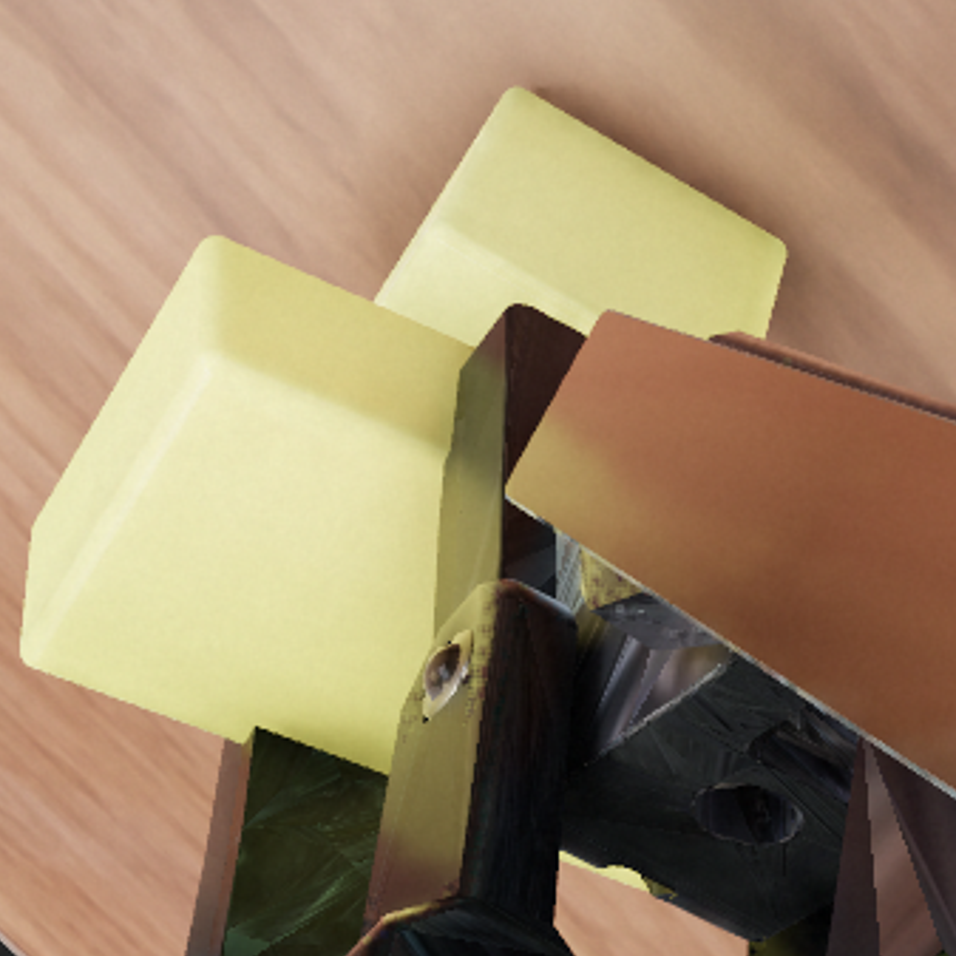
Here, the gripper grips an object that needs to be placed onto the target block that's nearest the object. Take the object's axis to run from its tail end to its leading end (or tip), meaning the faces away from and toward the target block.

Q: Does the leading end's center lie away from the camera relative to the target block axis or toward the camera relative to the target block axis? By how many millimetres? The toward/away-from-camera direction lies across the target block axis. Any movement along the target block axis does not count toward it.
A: toward, 5.0 mm
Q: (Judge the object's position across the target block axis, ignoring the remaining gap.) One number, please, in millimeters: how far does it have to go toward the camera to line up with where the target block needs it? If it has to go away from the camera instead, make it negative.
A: -5.0 mm
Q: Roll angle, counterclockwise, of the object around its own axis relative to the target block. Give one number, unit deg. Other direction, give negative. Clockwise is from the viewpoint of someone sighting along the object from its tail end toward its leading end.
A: -2
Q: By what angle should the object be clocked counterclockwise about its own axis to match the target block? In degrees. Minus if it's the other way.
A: 2
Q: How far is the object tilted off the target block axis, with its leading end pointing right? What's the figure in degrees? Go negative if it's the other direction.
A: -19
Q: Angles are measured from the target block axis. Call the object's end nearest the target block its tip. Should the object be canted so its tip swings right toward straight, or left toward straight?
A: Right
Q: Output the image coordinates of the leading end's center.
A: [483, 533]
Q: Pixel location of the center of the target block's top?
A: [504, 441]
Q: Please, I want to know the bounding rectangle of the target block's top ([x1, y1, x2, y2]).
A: [274, 215, 753, 648]
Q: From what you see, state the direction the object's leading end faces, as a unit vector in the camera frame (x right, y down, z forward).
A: [-0.04, -0.58, 0.81]
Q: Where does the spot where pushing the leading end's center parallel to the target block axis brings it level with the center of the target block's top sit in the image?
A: [538, 400]
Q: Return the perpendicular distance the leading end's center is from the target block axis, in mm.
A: 5.1 mm
